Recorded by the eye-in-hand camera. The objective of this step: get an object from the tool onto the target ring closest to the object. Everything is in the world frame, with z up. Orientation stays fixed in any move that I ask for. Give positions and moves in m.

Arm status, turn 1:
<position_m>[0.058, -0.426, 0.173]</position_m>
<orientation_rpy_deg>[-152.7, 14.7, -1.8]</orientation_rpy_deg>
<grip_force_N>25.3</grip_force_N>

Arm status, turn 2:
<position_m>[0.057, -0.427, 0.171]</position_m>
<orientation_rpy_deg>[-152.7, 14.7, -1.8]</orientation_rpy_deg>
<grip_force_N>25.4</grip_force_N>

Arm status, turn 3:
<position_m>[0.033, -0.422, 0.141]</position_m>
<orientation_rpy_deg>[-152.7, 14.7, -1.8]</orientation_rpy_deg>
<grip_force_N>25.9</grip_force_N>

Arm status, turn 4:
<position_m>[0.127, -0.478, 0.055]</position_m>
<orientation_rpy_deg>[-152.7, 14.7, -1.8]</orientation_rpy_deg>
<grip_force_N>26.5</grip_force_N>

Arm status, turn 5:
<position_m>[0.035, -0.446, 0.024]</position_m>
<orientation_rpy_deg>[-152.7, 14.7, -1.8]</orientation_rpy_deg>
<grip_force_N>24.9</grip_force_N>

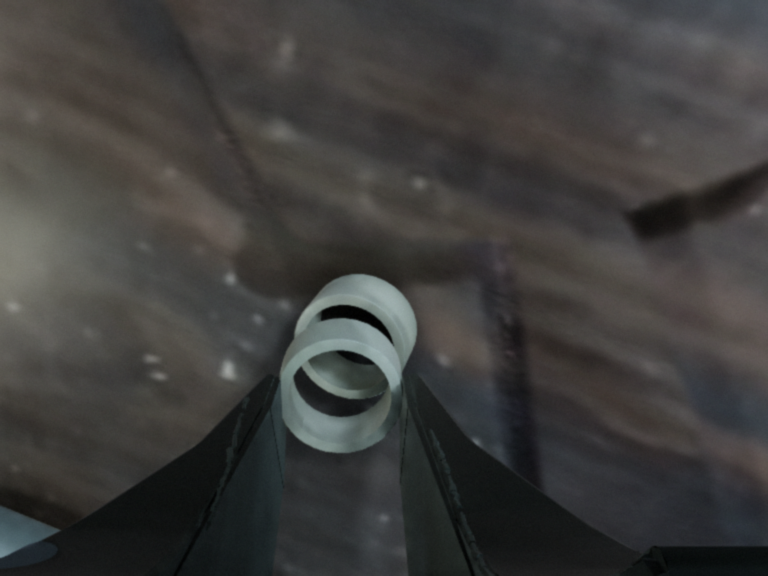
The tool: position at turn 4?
[0.127, -0.478, 0.055]

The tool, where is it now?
[0.035, -0.446, 0.024]

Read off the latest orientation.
[-152.7, 14.7, -1.8]

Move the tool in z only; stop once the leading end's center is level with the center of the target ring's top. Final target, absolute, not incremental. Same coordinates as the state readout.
[0.035, -0.446, 0.019]
